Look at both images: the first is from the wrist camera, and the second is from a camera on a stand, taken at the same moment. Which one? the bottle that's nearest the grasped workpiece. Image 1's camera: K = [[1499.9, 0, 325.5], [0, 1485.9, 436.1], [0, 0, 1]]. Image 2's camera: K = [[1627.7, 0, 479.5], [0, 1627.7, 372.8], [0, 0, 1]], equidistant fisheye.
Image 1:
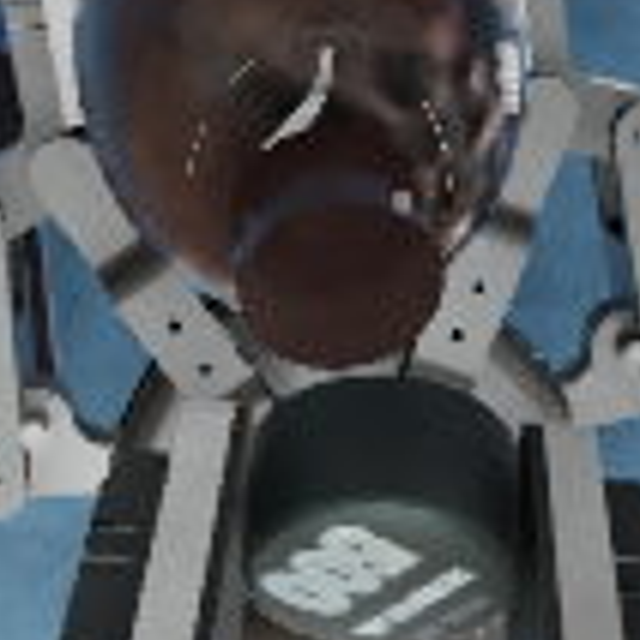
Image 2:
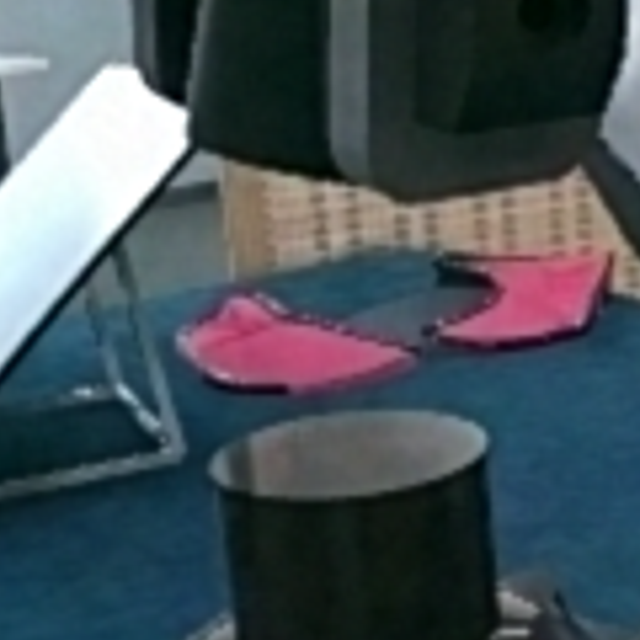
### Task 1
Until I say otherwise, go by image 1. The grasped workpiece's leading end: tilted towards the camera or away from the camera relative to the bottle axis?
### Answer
Towards
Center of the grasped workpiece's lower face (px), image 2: (344, 158)
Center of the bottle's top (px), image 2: (348, 449)
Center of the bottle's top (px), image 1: (341, 290)
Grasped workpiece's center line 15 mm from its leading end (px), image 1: (378, 578)
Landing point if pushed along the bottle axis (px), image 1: (357, 317)
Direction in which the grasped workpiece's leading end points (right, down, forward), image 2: [-0.17, 0.95, 0.27]
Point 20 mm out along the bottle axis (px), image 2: (322, 223)
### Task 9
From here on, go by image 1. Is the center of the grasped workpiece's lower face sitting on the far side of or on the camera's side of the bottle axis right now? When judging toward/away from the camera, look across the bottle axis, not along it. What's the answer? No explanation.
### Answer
Far side
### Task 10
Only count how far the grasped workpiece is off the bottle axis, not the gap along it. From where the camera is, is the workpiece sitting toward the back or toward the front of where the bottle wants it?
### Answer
back
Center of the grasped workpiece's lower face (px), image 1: (384, 457)
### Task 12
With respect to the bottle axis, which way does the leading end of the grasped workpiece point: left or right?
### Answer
Right
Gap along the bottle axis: 25 mm
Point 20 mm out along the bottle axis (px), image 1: (362, 400)
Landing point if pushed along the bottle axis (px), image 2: (373, 434)
